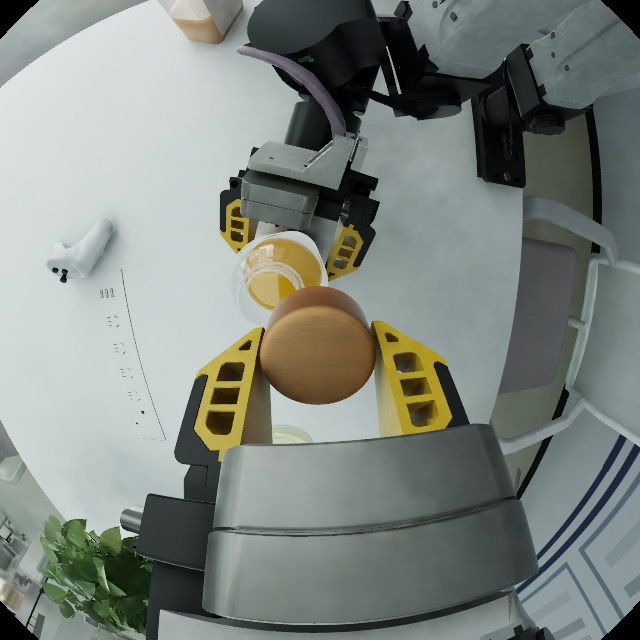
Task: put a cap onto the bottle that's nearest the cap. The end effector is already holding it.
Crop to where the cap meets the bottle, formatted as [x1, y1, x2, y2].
[170, 170, 450, 450]
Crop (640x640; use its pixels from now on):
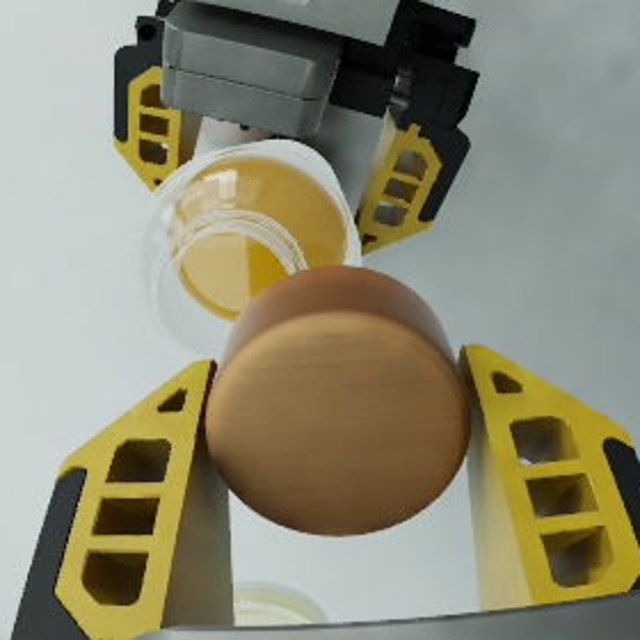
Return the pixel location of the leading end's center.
(336, 371)
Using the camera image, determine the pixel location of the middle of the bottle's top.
(225, 300)
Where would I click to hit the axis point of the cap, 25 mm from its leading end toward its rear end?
(339, 436)
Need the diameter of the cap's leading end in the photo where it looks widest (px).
227 px
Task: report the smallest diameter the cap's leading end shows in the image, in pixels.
200 px
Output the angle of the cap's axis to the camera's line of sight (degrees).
28°
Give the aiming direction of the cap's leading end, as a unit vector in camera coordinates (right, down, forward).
[-0.02, -0.44, 0.90]
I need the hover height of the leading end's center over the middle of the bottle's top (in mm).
8.8 mm
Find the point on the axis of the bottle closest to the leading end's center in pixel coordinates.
(220, 310)
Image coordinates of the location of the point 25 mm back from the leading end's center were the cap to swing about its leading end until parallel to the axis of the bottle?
(341, 420)
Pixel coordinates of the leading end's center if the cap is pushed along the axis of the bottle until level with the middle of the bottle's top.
(335, 358)
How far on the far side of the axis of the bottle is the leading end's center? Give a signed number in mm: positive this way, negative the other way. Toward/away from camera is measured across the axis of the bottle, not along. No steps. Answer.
9.1
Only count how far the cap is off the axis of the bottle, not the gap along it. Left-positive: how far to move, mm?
26.5 mm
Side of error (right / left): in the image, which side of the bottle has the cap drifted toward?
Right
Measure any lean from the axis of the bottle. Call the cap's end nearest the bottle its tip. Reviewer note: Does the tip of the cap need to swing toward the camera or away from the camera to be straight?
The tip needs to swing 8° away from the camera.
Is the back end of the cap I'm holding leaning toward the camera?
No.
